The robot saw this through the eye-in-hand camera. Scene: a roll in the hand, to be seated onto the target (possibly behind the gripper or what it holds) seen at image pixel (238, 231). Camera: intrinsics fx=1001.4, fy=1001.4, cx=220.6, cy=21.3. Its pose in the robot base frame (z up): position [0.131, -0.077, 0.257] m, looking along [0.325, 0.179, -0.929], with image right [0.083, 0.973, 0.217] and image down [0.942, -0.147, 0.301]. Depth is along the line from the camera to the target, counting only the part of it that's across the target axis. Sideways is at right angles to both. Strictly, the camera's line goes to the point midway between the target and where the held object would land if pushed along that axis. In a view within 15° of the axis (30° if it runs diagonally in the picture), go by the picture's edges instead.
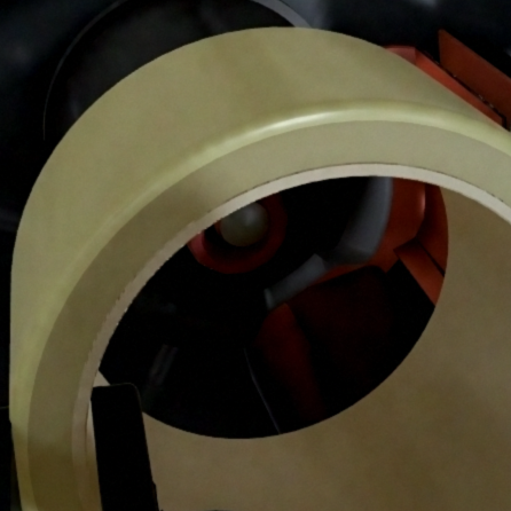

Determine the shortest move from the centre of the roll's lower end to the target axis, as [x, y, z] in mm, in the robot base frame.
[4.9, -0.5, 0.0]
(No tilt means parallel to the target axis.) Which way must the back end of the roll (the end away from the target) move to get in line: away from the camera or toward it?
Away from the camera
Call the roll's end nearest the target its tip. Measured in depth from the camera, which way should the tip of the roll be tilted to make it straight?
Toward the camera
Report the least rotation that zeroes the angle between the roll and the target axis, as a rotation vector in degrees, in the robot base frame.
[-1, 5, 0]
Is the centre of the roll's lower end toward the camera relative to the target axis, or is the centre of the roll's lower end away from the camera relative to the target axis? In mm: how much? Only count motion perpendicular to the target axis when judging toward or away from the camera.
Toward, 5 mm
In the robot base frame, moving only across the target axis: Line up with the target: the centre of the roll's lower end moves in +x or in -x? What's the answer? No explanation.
+x
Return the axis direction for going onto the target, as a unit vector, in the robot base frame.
[0.00, 0.00, -1.00]
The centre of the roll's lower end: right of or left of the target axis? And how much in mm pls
Right, 2 mm
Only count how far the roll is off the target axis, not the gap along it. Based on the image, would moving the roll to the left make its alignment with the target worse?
No
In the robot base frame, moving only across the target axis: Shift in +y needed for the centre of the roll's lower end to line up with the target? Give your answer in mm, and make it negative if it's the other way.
0
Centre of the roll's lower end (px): [265, 266]
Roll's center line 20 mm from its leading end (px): [292, 318]
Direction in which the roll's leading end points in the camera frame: [-0.19, -0.23, 0.95]
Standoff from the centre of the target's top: 23 mm
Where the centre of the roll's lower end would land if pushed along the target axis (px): [238, 211]
